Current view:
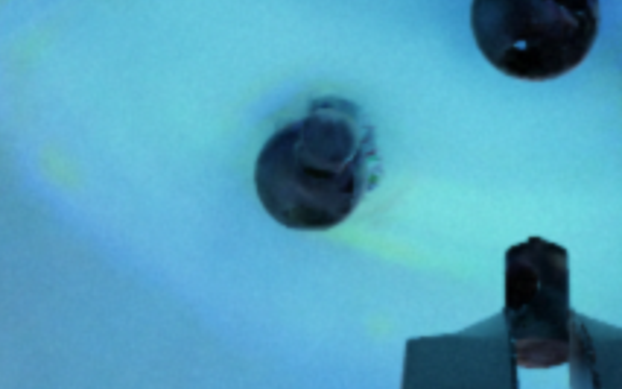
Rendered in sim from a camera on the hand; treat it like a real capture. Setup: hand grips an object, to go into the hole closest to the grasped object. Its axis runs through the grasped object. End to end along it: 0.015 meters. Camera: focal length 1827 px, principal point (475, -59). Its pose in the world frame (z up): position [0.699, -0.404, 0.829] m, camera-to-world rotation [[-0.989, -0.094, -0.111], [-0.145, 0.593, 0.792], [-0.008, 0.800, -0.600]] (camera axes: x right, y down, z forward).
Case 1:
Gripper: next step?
It's lined up and straight, so slide it straight in.
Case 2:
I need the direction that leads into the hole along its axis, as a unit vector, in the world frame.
[0.00, 0.00, -1.00]
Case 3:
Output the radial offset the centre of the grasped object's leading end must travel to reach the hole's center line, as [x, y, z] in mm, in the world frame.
[-0.3, -0.1, 0.0]
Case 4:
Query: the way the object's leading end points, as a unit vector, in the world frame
[0.01, -0.01, -1.00]
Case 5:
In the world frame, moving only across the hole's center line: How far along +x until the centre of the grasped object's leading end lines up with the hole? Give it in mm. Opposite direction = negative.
-0.3
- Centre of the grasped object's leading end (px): (536, 240)
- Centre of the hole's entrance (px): (535, 58)
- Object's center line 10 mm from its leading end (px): (537, 313)
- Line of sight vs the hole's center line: 57 degrees
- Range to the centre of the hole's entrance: 25.0 cm
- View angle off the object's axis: 63 degrees
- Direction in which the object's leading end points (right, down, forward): [0.00, -0.80, 0.59]
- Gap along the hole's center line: 27.6 mm
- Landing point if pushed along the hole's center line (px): (533, 58)
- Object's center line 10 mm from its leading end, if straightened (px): (536, 312)
